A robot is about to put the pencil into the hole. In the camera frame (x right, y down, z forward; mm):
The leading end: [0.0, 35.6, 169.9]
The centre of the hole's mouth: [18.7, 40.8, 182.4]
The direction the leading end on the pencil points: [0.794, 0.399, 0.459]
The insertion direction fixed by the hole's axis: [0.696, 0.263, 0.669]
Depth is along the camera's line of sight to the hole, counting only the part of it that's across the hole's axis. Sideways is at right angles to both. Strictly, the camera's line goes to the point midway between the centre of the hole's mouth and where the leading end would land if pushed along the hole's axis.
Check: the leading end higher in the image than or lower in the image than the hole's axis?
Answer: lower
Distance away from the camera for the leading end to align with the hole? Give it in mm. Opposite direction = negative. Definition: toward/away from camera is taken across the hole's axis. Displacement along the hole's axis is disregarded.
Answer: -4
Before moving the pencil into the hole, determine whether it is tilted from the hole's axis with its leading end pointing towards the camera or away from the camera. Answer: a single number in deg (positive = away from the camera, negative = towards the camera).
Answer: -13
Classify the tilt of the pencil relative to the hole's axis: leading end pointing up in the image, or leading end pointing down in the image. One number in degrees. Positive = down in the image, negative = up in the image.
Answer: 9
